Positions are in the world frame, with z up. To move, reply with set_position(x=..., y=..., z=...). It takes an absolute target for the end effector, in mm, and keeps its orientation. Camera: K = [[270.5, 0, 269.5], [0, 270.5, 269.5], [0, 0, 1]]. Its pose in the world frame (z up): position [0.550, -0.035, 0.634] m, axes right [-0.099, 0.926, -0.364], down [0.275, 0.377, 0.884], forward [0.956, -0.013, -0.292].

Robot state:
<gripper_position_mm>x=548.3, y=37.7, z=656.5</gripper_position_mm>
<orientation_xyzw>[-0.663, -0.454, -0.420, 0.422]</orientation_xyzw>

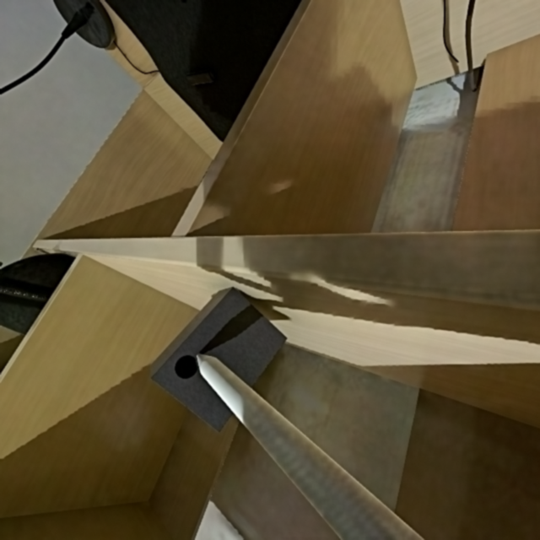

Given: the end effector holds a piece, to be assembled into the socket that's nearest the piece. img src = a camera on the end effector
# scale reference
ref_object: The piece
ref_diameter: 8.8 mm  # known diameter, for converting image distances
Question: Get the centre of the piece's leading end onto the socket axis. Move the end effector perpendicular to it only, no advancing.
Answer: set_position(x=547.5, y=35.3, z=663.2)

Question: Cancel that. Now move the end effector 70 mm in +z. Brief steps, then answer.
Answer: Now at x=548.3, y=37.7, z=656.5
Move by x=0.0, y=0.0, z=70.0
x: 548.3 + 0.0 = 548.3
y: 37.7 + 0.0 = 37.7
z: 656.5 + 70.0 = 726.5
Answer: set_position(x=548.3, y=37.7, z=726.5)
